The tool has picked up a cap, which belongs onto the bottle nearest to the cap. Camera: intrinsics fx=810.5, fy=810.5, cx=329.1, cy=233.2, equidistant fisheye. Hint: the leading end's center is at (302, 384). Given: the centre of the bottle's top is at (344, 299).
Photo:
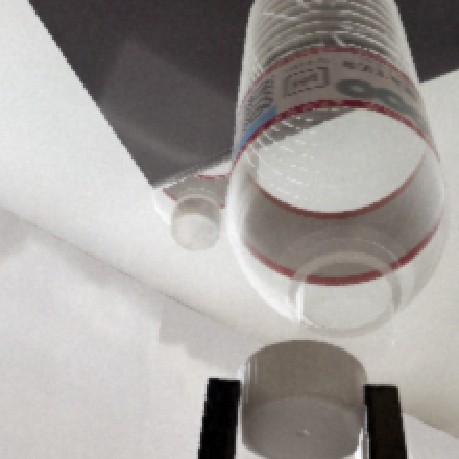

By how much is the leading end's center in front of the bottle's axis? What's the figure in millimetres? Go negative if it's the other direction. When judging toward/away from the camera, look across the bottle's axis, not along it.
9.5
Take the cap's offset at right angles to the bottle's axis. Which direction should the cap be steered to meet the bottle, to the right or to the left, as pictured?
It should be steered to the right.
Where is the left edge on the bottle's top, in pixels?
(287, 302)
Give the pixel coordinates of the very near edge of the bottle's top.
(343, 254)
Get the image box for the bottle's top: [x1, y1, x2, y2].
[287, 254, 401, 339]
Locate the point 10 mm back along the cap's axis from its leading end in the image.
(302, 422)
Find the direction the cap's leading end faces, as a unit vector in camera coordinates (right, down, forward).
[-0.02, -0.64, 0.77]
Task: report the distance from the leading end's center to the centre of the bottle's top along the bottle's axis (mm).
36.7 mm
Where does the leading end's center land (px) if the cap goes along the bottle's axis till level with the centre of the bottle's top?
(300, 272)
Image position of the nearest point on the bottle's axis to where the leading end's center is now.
(353, 411)
